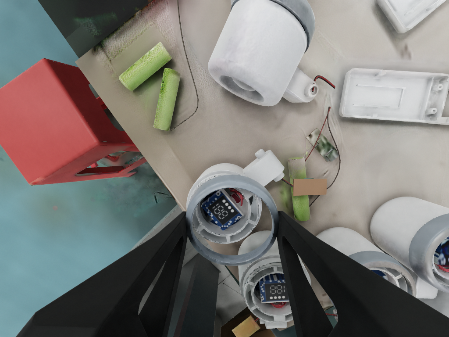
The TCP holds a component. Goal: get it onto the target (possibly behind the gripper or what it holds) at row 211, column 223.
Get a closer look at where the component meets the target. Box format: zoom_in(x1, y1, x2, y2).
zoom_in(160, 140, 340, 320)
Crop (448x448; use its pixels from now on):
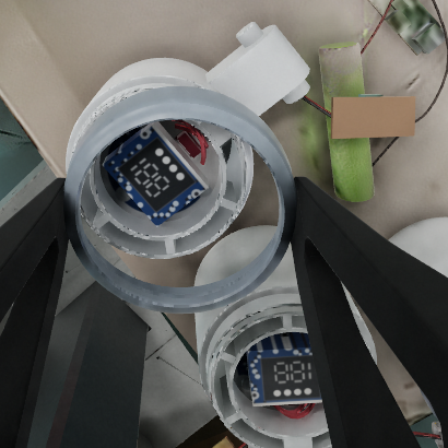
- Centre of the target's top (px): (157, 178)
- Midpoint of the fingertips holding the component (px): (178, 195)
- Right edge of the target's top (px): (247, 183)
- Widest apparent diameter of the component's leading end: 224 px
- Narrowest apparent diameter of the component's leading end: 205 px
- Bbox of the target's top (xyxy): [69, 91, 246, 259]
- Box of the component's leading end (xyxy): [68, 85, 291, 291]
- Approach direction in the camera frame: [0.04, -0.16, 0.99]
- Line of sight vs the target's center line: 22.9°
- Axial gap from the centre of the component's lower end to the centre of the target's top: 9.6 mm
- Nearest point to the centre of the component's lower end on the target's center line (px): (155, 192)
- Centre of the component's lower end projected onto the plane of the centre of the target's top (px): (178, 179)

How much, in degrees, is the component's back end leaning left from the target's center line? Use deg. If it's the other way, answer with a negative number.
-0.5

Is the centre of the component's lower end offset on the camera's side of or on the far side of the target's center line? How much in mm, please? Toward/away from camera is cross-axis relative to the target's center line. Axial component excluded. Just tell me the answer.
Far side, 0.1 mm

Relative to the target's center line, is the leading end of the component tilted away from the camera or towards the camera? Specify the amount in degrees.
Towards, 3.0°

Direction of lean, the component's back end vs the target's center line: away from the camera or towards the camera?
Away
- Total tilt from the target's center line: 3.1°
